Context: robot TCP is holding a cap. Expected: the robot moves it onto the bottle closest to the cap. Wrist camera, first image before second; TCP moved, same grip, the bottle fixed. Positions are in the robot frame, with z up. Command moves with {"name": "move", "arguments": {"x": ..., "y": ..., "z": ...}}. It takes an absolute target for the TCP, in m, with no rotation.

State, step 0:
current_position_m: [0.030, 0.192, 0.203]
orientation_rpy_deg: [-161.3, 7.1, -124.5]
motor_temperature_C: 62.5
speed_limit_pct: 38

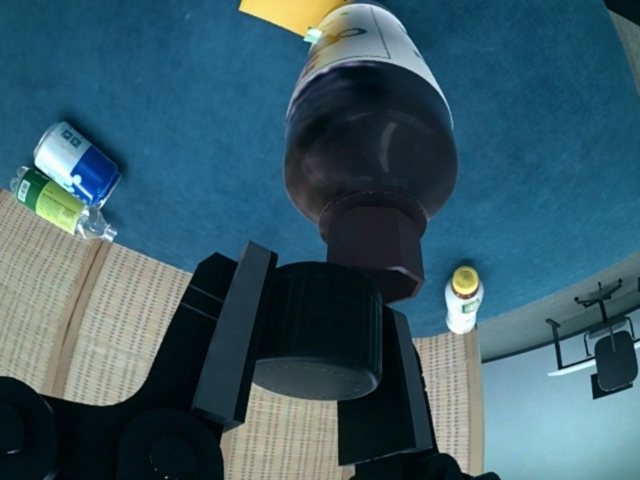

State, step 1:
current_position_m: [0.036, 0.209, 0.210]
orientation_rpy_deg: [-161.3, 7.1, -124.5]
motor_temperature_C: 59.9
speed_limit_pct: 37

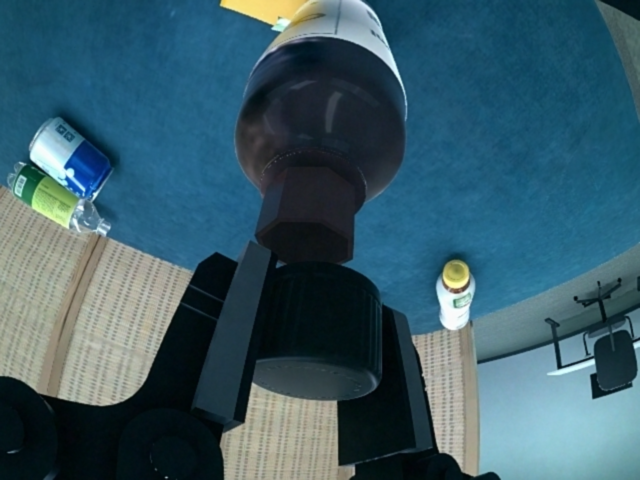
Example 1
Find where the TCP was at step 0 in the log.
[0.030, 0.192, 0.203]
